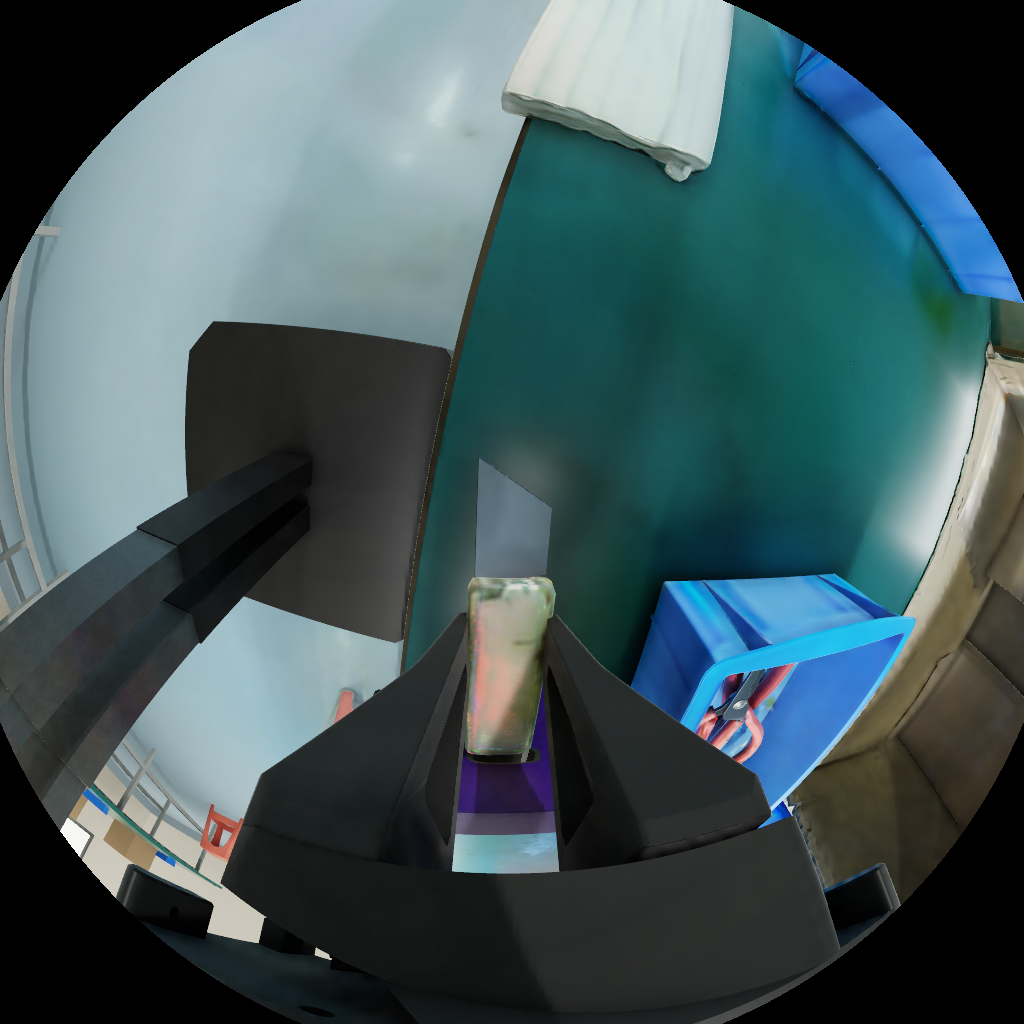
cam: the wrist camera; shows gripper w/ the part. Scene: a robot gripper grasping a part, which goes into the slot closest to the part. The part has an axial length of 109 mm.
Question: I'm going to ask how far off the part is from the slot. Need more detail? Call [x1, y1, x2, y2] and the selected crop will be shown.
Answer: [320, 500, 600, 780]
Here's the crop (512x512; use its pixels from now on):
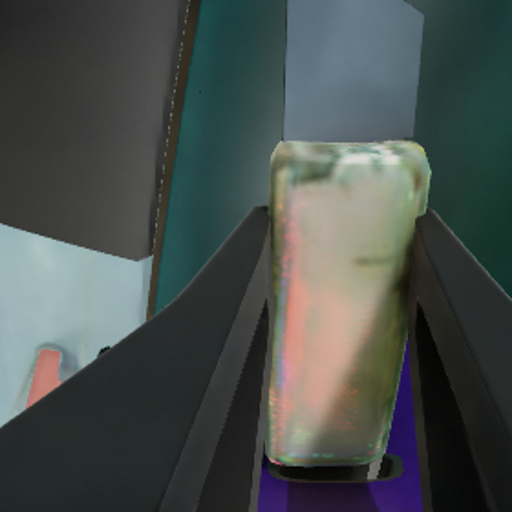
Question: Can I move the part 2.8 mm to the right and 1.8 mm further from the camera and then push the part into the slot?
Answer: Yes. It's already straight, so go ahead.
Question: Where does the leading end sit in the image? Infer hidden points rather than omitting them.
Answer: (324, 457)
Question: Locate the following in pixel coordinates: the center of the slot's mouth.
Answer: (335, 467)
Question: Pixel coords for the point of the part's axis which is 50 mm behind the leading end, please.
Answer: (338, 288)
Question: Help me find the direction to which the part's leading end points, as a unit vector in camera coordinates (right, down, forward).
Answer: [-0.07, 0.94, 0.34]
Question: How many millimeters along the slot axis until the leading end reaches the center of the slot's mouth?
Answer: 6.1 mm
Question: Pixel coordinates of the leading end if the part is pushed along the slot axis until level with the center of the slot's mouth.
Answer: (322, 471)
